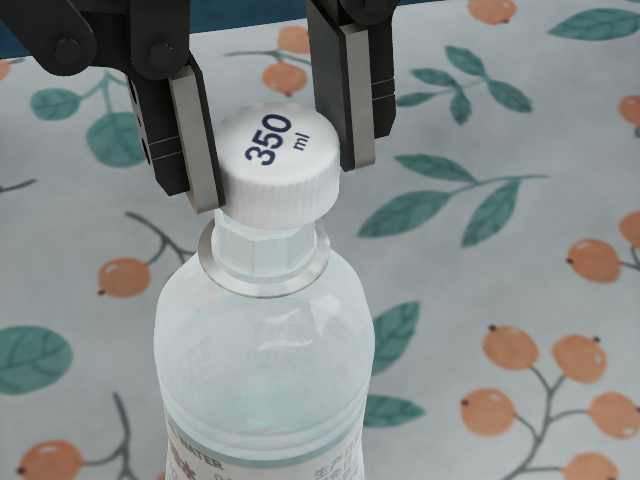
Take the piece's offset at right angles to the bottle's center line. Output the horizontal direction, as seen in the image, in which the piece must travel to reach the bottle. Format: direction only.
left
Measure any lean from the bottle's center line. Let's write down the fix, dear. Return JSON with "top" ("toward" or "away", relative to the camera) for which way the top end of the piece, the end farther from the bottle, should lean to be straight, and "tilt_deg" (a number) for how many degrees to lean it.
{"top": "toward", "tilt_deg": 2}
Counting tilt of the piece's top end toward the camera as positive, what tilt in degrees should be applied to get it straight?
2°
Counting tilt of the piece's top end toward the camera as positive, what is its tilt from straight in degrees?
-2°
